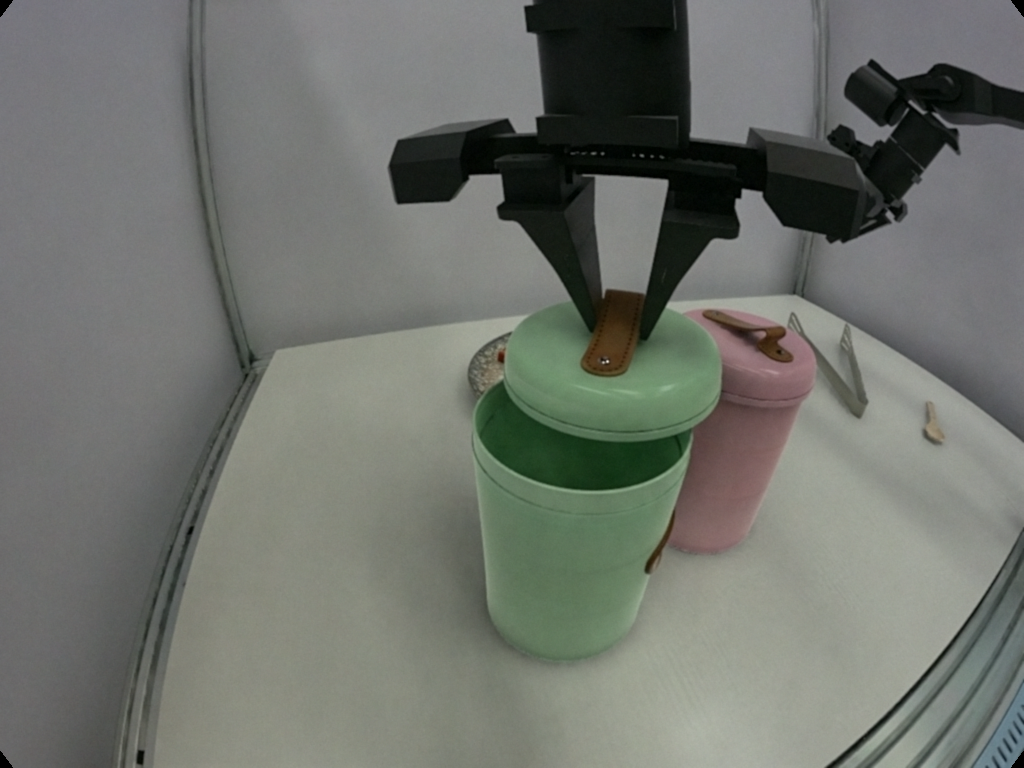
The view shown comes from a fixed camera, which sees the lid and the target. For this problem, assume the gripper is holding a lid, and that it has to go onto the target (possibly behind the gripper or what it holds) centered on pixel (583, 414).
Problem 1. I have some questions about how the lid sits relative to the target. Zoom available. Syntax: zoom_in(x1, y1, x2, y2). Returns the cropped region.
zoom_in(360, 190, 780, 610)
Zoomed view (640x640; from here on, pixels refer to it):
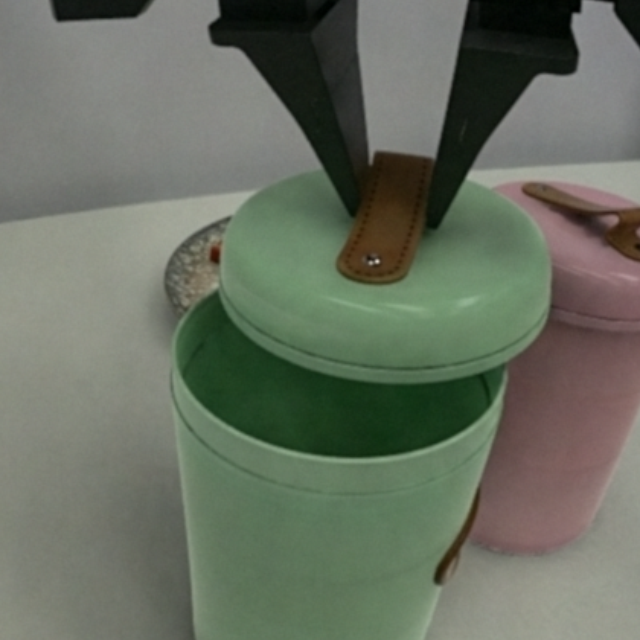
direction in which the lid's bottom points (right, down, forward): [0.06, 0.84, 0.54]
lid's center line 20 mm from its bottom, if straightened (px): (390, 223)
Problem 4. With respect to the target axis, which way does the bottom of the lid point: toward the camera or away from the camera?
away
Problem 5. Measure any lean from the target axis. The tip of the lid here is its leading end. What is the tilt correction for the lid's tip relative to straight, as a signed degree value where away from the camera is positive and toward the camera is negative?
-2°
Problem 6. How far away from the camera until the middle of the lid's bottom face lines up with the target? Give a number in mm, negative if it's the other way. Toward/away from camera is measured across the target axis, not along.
-31
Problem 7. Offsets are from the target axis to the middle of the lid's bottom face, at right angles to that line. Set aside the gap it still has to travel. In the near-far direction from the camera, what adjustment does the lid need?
Move it nearer the camera.
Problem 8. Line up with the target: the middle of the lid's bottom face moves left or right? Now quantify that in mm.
12 mm left
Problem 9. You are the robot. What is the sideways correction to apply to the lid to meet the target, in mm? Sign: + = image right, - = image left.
-12 mm
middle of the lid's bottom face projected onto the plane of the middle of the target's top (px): (383, 294)
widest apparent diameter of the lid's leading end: 329 px
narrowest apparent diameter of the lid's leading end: 175 px
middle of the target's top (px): (341, 341)
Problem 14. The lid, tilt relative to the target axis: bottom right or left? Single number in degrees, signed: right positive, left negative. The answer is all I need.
2
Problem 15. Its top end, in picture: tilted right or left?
left
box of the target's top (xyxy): [170, 262, 506, 461]
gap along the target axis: 7 mm
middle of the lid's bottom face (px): (385, 276)
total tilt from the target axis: 3 degrees
